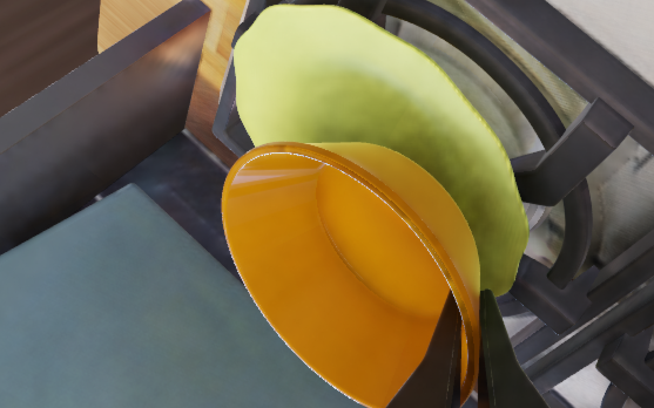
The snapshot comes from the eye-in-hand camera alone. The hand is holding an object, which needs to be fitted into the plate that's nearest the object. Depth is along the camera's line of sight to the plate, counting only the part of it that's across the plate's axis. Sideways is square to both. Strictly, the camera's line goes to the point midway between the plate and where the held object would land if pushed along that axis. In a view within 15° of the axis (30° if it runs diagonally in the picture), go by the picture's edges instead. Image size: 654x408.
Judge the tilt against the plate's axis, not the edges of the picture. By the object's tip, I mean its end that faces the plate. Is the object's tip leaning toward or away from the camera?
It's leaning away from the camera.
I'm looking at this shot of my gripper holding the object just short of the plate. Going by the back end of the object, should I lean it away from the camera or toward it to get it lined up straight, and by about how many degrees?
Away from the camera, 4°
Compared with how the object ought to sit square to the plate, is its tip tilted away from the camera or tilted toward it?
Away from the camera
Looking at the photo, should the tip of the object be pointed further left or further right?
It should be pointed further left.
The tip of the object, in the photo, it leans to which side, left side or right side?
right
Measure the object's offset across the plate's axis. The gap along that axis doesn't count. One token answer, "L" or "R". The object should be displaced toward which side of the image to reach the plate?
L
